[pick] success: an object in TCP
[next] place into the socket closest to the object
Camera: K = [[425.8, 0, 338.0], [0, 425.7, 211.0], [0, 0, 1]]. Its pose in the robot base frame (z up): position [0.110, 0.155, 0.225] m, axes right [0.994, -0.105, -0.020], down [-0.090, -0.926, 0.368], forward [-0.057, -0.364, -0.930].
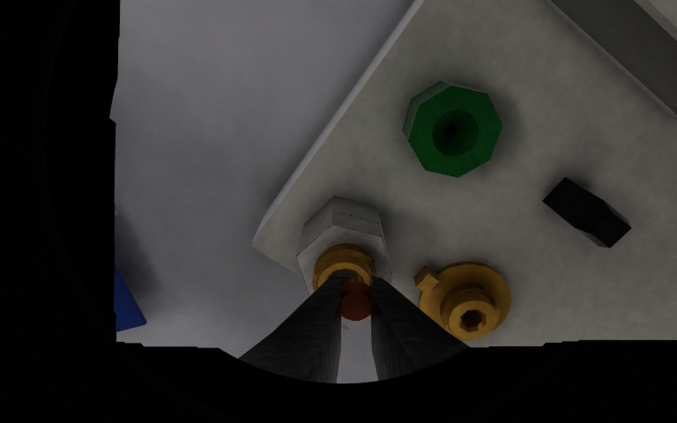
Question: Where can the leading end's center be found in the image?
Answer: (355, 295)

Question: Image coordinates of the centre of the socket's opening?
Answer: (344, 286)

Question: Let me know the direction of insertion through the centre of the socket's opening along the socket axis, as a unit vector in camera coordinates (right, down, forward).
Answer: [0.02, -0.37, 0.93]

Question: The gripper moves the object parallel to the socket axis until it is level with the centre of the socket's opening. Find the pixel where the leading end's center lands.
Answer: (354, 272)

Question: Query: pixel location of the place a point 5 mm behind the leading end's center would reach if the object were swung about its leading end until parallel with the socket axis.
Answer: (355, 303)

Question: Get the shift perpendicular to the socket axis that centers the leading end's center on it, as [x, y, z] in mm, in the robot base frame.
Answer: [-3.9, -5.4, 0.0]

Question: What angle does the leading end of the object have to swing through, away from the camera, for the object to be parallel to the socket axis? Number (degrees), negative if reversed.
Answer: -1.1

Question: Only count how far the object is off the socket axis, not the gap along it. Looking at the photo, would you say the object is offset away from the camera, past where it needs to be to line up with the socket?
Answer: No

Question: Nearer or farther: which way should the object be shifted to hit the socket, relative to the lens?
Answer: Farther

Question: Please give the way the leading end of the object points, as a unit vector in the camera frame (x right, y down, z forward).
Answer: [0.01, -0.35, 0.94]

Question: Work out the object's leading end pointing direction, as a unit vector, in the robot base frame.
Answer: [-0.01, -0.02, -1.00]

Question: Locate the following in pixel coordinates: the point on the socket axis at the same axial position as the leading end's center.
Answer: (344, 310)

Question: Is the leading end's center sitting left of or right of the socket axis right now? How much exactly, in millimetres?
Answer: Right, 3.5 mm

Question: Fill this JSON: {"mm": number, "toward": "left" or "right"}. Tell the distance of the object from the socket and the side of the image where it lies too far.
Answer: {"mm": 3.5, "toward": "right"}
